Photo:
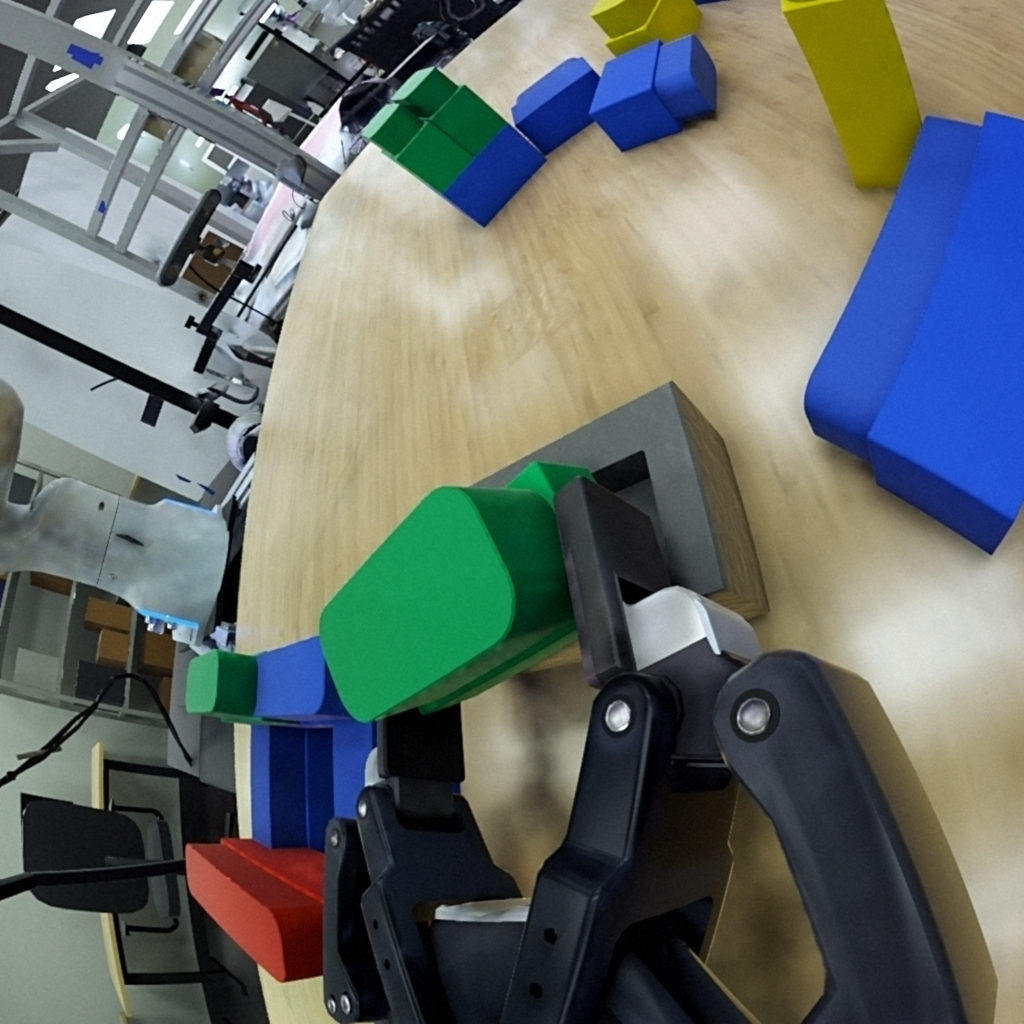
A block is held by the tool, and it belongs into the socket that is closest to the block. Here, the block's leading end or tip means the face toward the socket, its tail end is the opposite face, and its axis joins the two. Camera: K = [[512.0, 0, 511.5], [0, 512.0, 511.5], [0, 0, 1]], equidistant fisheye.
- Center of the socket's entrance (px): [549, 550]
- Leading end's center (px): [523, 596]
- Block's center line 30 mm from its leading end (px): [430, 615]
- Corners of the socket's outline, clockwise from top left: [462, 532], [644, 448], [670, 573], [467, 634]
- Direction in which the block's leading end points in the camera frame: [0.64, -0.01, 0.77]
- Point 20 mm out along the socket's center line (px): [496, 530]
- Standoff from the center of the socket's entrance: 9.9 mm
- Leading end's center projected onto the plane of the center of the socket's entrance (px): [549, 602]
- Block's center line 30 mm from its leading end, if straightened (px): [426, 569]

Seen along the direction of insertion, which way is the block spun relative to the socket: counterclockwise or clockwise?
It's spun counterclockwise.

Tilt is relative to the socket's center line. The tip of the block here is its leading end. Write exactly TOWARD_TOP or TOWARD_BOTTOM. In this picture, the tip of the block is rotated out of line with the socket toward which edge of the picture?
TOWARD_TOP

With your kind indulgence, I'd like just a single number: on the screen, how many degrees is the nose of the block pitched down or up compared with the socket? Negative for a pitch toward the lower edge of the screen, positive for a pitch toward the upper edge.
+16°

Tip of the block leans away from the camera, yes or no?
Yes

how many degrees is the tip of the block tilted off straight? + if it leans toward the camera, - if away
-7°

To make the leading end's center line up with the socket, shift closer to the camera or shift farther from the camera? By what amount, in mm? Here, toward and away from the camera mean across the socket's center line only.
Farther, 5.5 mm
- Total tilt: 18 degrees
